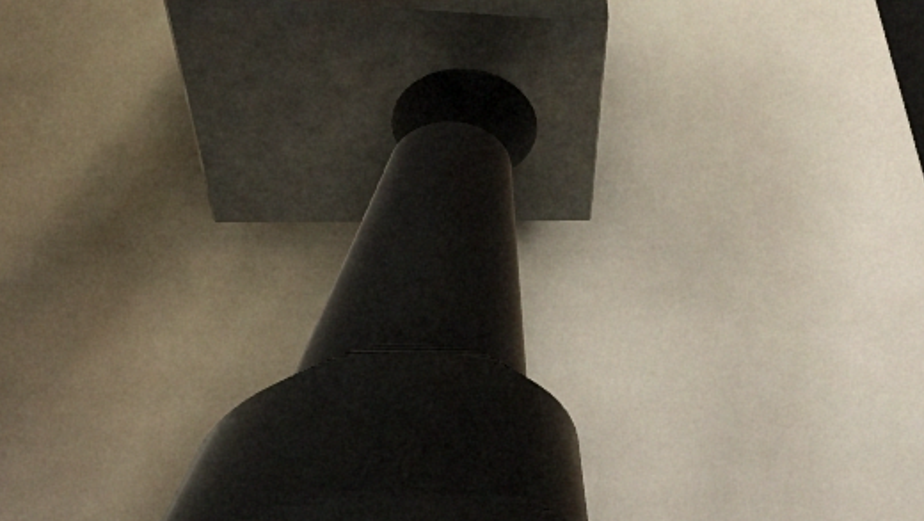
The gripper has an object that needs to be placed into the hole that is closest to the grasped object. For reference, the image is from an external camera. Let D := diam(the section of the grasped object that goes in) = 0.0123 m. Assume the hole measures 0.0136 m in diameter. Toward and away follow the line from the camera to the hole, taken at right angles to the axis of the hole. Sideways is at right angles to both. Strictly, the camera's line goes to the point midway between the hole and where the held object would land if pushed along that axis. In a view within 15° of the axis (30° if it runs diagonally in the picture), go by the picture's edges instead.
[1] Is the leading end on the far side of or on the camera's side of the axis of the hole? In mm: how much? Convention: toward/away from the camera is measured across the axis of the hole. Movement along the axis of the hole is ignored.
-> camera's side, 2 mm

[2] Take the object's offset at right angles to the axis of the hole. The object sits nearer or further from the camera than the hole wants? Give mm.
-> Nearer, 2 mm.

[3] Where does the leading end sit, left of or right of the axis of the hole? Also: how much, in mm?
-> left, 1 mm

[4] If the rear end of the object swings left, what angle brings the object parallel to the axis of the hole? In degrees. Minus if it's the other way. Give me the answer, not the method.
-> +1

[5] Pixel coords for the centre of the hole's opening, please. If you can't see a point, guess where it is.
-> (466, 126)

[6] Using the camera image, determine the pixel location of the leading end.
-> (451, 167)

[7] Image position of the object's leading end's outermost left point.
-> (388, 160)

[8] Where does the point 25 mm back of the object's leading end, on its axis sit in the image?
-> (411, 406)

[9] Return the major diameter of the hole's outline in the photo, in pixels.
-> 146 px

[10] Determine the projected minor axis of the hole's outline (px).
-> 111 px

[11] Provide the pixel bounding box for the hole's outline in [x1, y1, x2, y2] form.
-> [391, 68, 537, 180]

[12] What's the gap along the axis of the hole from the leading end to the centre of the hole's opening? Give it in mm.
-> 9 mm

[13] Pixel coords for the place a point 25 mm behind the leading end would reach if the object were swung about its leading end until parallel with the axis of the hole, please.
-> (403, 408)

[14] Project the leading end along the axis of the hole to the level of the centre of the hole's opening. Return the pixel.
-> (463, 112)
